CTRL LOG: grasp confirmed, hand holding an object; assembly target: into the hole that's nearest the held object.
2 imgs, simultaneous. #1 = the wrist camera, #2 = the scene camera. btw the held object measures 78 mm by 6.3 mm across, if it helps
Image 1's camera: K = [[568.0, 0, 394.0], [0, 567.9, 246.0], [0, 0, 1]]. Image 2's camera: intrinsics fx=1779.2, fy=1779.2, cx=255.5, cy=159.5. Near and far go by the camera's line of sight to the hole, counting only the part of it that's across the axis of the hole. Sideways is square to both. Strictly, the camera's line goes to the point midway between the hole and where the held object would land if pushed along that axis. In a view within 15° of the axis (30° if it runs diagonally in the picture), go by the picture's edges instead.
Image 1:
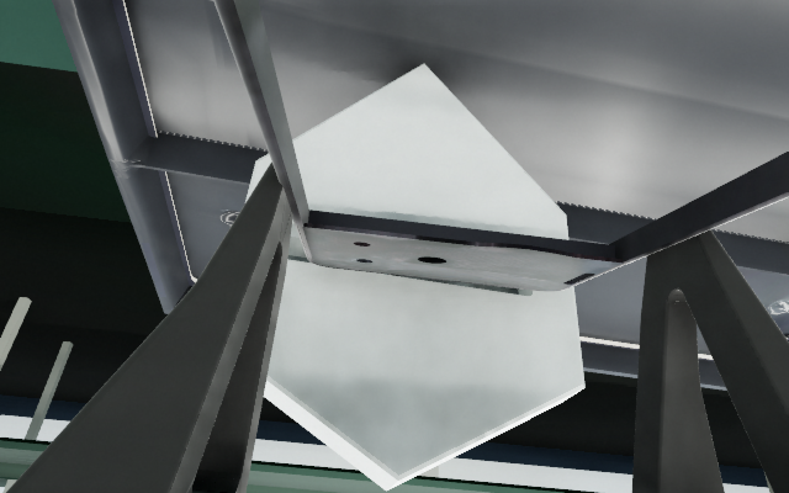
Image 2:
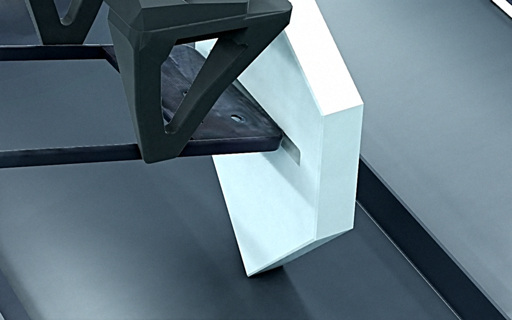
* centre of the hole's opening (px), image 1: (411, 266)
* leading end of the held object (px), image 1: (435, 270)
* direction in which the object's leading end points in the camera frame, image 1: [-0.08, 0.23, 0.97]
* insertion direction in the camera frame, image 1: [-0.19, 0.51, 0.84]
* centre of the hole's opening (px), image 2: (253, 105)
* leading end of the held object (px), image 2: (237, 94)
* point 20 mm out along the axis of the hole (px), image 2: (210, 118)
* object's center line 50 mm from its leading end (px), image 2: (137, 98)
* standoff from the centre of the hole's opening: 4 mm
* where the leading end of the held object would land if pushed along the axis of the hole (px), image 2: (245, 92)
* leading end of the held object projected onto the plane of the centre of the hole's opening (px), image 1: (432, 276)
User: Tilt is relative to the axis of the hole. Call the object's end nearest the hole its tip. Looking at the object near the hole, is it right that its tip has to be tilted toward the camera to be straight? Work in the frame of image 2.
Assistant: Yes
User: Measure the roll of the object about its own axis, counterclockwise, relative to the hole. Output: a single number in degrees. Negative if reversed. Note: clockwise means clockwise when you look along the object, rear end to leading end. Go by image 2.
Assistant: +0.8
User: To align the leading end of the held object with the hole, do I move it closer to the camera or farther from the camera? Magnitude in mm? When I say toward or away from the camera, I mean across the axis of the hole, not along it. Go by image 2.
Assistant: closer, 4 mm
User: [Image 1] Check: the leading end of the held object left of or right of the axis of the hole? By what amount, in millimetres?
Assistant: right, 7 mm
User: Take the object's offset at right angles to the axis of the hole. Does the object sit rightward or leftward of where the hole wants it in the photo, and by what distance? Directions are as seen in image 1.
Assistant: Rightward, 7 mm
